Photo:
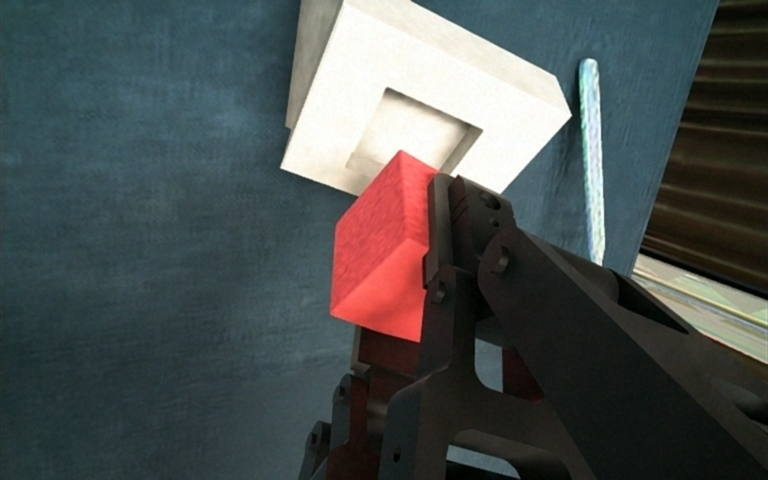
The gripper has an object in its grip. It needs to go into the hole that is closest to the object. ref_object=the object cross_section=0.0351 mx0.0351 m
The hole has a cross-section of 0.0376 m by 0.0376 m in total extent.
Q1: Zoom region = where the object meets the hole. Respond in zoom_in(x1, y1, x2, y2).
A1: zoom_in(240, 30, 590, 380)
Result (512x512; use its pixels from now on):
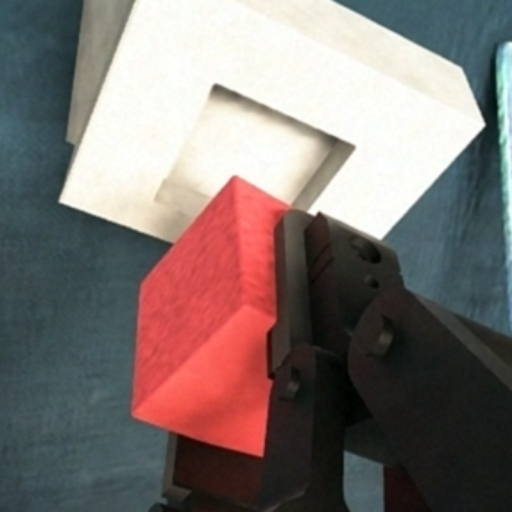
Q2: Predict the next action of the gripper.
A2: Swing the object's rear end 4° left and 2° away from the camera, pivoting on its leading end. Turn it 10° counterclockwise, as seen from its rear end. Then push it straight in.
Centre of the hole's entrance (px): (250, 175)
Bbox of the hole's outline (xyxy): [152, 82, 357, 249]
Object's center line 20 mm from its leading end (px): (258, 336)
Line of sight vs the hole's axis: 37°
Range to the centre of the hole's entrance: 16.8 cm
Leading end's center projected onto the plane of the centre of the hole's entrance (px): (250, 174)
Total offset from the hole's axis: 0.3 mm
